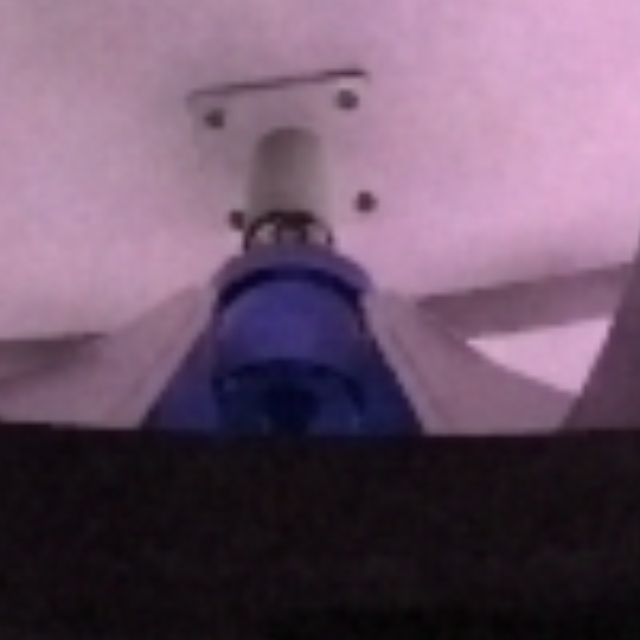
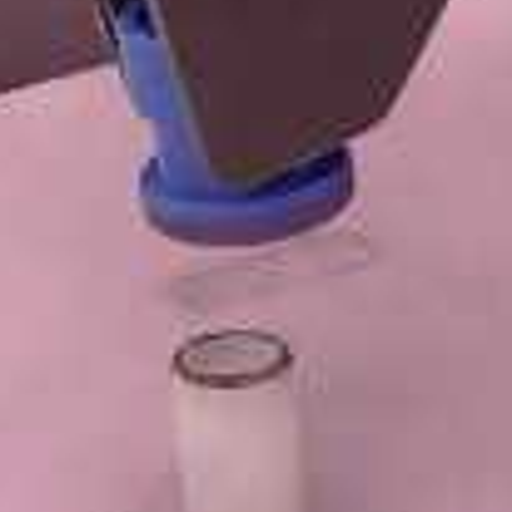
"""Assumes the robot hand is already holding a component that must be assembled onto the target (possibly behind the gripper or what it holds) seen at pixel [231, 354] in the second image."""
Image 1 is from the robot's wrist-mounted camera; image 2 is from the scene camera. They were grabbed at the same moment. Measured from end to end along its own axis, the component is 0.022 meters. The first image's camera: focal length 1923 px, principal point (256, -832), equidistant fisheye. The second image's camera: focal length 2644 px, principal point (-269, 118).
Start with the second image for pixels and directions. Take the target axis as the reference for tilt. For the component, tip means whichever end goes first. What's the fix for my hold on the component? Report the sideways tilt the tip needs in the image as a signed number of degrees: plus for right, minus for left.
-4°
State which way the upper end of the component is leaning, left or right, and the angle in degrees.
Left, 4 degrees
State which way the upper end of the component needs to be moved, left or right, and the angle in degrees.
Right, 4 degrees
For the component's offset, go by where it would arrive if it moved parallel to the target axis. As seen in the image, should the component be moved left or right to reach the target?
Left
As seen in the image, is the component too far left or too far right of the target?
Too far right
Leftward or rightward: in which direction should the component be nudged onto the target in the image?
Leftward
